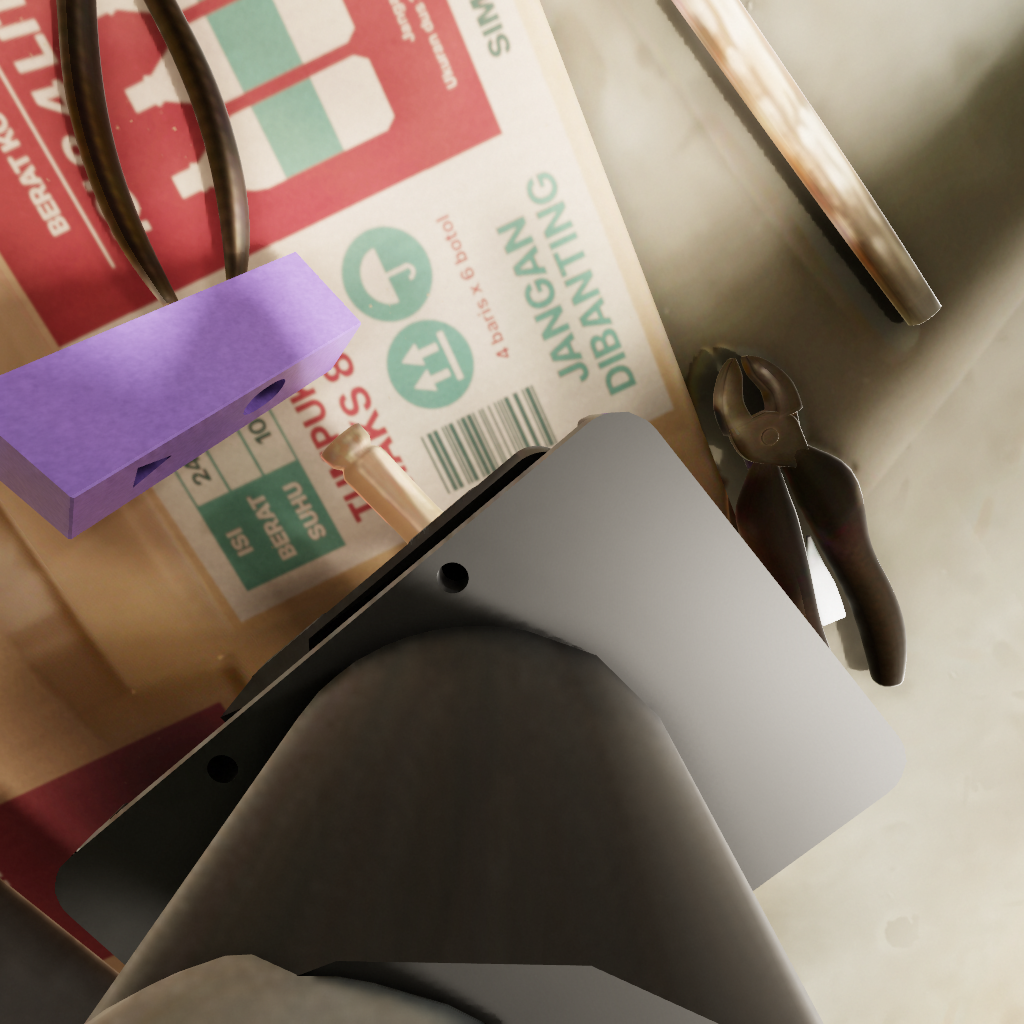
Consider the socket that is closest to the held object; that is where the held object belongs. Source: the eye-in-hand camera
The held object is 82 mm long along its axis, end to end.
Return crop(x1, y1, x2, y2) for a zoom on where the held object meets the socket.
crop(190, 310, 490, 610)
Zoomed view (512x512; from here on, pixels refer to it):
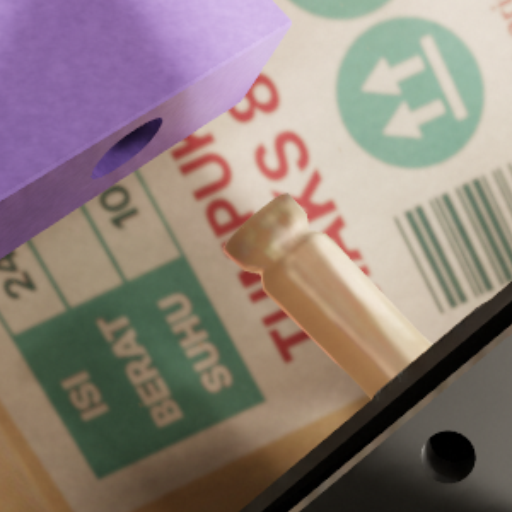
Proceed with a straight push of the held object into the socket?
No. Shift the held object 6.7 mm left and 5.9 mm away from the camera. Then guide it straight in.
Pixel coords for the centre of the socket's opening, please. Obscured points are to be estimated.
(127, 148)
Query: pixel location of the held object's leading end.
(253, 219)
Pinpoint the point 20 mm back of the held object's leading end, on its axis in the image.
(335, 303)
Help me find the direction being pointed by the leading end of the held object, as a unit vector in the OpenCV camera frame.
[-0.67, -0.72, -0.20]
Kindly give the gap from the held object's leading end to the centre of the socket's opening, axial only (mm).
23.5
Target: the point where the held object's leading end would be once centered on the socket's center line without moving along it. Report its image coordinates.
(227, 248)
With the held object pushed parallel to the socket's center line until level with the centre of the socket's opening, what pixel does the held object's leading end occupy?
(151, 116)
